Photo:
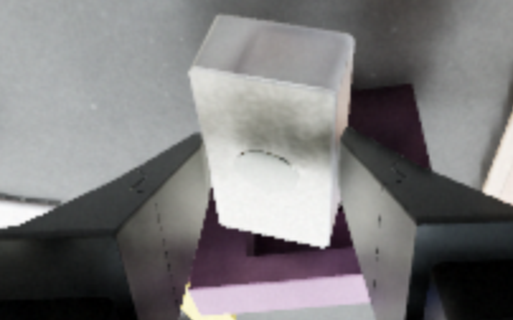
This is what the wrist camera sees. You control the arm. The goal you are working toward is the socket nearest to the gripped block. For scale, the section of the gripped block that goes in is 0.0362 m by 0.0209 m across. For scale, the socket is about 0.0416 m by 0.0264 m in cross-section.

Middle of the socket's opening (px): [304, 219]
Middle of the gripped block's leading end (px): [281, 210]
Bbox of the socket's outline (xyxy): [245, 184, 368, 257]
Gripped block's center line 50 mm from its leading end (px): [276, 108]
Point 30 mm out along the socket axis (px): [293, 163]
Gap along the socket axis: 12.1 mm
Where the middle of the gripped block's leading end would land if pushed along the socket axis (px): [286, 231]
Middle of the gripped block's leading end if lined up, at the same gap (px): [300, 198]
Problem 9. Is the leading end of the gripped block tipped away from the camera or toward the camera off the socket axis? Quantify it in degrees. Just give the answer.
Away, 5.2°
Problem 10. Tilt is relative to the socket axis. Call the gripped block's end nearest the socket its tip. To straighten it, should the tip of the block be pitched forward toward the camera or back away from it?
The tip should be pitched forward toward the camera.
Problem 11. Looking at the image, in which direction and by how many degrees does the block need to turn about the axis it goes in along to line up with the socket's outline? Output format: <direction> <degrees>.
counterclockwise 16.2
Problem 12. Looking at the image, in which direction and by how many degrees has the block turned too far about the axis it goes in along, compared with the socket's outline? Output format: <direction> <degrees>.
clockwise 16.2
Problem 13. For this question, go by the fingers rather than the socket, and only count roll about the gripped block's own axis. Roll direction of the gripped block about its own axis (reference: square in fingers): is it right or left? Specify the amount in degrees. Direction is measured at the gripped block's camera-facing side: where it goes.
Left, 16.5°
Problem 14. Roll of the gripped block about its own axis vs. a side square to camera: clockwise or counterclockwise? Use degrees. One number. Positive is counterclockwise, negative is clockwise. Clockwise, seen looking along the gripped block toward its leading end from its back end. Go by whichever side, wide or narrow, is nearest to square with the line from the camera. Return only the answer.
-17.5
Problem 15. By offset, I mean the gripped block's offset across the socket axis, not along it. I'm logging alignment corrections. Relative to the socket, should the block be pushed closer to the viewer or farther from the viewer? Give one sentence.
It should be pushed farther from the viewer.
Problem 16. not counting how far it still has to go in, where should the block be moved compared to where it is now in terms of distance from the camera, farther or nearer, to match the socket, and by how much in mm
farther, 3.3 mm
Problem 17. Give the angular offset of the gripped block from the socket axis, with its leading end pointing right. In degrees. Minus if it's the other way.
-6.3
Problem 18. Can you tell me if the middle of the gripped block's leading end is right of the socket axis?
No
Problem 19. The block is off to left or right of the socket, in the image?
Left
